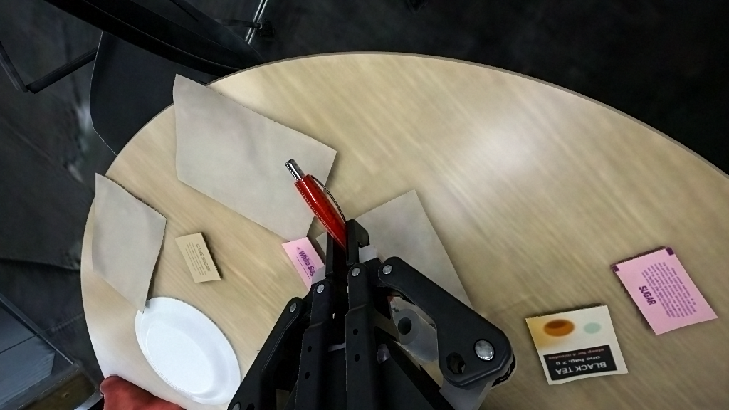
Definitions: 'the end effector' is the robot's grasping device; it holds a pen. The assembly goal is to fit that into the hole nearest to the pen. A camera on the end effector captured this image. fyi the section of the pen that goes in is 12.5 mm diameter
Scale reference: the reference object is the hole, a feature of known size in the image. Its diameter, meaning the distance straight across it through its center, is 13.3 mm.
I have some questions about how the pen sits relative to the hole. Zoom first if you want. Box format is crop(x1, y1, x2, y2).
crop(360, 260, 460, 360)
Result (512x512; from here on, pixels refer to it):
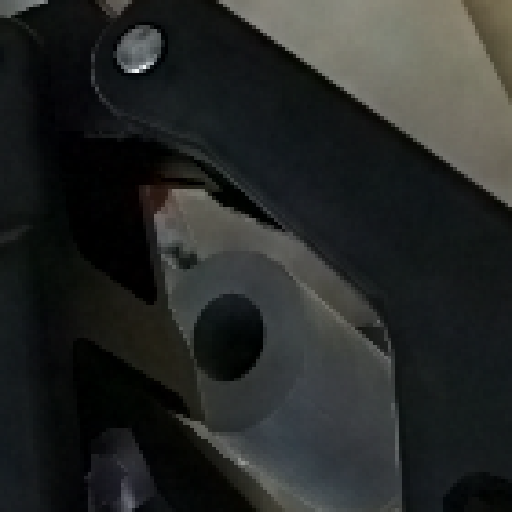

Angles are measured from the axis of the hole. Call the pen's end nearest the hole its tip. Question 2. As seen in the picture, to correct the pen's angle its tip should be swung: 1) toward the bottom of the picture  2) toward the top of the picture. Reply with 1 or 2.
2

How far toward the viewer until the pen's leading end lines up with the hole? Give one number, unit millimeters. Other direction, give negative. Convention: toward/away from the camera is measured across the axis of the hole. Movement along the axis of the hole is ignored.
+1

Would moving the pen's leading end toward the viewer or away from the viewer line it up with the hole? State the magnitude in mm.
Toward, 1 mm

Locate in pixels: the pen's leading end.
(187, 259)

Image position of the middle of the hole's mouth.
(227, 336)

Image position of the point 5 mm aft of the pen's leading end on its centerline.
(172, 238)

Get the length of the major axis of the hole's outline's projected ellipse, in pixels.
89 px

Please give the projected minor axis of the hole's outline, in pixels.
71 px

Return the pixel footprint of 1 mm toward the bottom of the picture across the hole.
6.6

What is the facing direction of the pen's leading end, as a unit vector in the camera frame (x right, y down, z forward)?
[0.51, 0.80, 0.31]

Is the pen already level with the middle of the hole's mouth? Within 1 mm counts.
No

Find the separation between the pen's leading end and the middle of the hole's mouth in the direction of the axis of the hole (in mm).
17 mm

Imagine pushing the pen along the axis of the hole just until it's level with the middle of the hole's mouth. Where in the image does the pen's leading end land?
(242, 303)

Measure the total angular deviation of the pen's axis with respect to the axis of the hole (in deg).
13°
